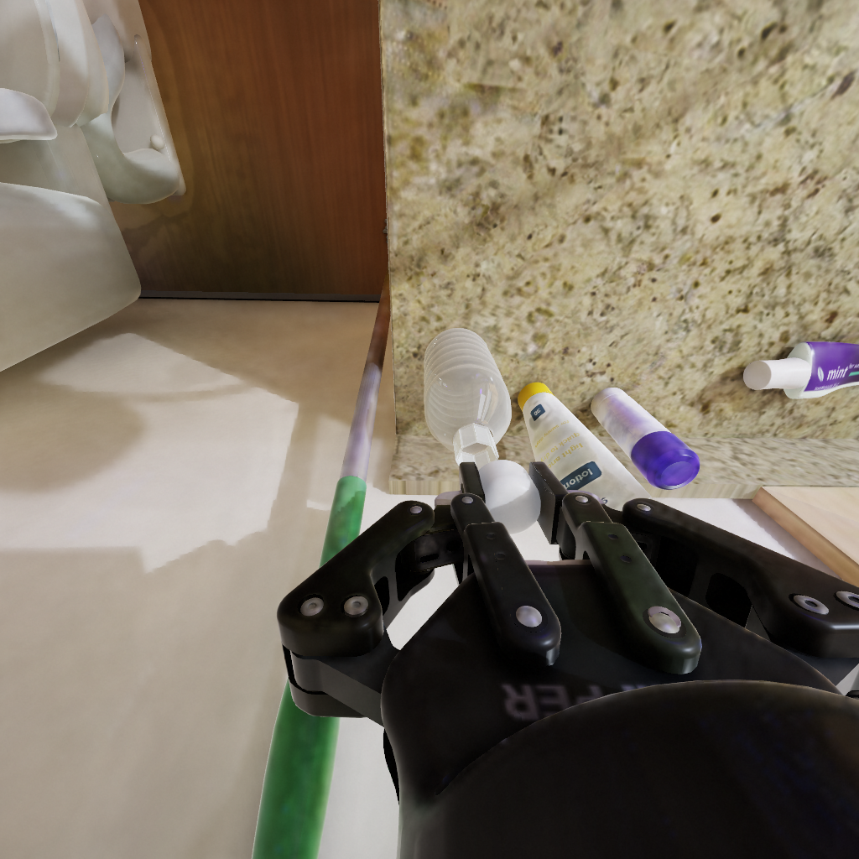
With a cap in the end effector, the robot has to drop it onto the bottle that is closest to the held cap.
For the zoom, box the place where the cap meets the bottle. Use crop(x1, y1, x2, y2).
crop(450, 410, 580, 540)
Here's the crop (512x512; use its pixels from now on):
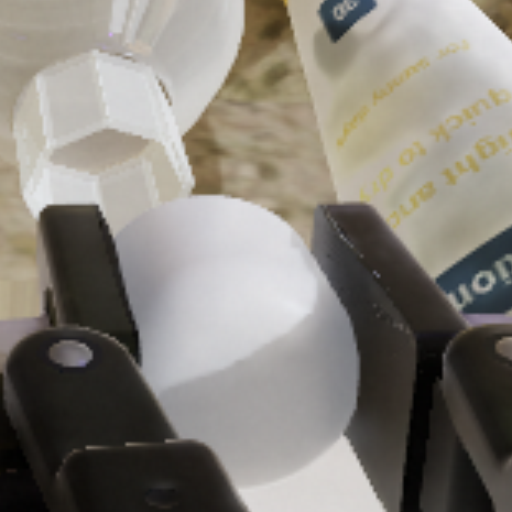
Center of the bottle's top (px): [107, 190]
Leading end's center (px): [203, 303]
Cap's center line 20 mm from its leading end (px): [237, 381]
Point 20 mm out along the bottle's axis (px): [126, 283]
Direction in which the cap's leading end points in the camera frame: [0.01, -0.26, 0.97]
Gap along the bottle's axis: 22.9 mm
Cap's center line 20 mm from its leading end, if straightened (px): [235, 422]
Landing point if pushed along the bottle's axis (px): [173, 194]
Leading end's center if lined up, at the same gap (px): [130, 299]
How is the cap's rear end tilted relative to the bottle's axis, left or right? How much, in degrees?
Right, 3 deg
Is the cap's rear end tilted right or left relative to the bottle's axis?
Right
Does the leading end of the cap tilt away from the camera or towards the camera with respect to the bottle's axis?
Away
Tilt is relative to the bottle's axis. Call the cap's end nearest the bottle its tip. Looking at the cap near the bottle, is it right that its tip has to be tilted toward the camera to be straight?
Yes
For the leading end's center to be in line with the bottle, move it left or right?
Left
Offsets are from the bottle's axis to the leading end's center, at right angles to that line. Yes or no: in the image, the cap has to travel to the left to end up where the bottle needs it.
Yes
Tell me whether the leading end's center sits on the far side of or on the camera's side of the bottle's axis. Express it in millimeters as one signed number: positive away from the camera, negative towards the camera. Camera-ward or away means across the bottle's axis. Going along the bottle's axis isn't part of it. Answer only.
+3.1
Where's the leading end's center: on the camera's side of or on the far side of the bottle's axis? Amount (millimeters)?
Far side, 3.1 mm
